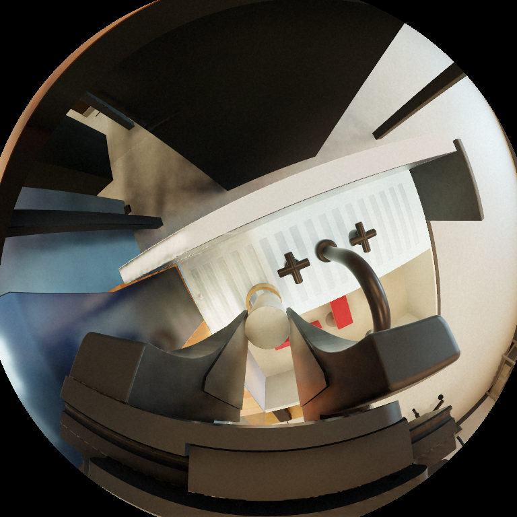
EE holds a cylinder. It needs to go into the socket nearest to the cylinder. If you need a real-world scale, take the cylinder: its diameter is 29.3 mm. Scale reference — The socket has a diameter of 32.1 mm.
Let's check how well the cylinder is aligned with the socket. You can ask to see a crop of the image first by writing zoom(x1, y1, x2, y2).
zoom(200, 240, 350, 390)
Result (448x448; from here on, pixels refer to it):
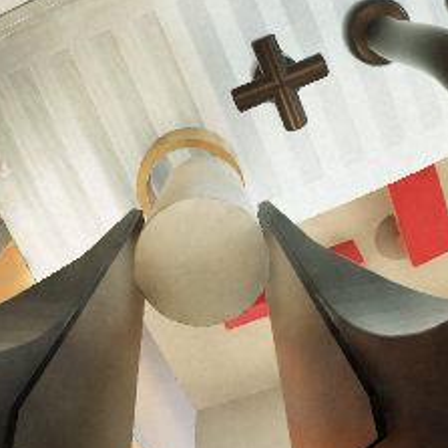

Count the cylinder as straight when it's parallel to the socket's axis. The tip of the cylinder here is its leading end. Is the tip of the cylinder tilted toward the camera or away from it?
away

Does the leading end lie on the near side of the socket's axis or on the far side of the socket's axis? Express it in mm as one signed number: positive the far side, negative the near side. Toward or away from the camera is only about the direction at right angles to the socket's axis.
0
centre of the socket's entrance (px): [190, 190]
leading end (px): [203, 195]
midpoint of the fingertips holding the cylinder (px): [196, 216]
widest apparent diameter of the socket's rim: 88 px
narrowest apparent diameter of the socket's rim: 81 px
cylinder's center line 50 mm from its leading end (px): [203, 225]
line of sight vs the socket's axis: 22 deg
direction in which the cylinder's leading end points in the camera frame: [0.05, 0.08, 1.00]
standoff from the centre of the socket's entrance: 4 mm
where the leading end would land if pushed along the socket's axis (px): [203, 191]
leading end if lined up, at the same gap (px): [190, 194]
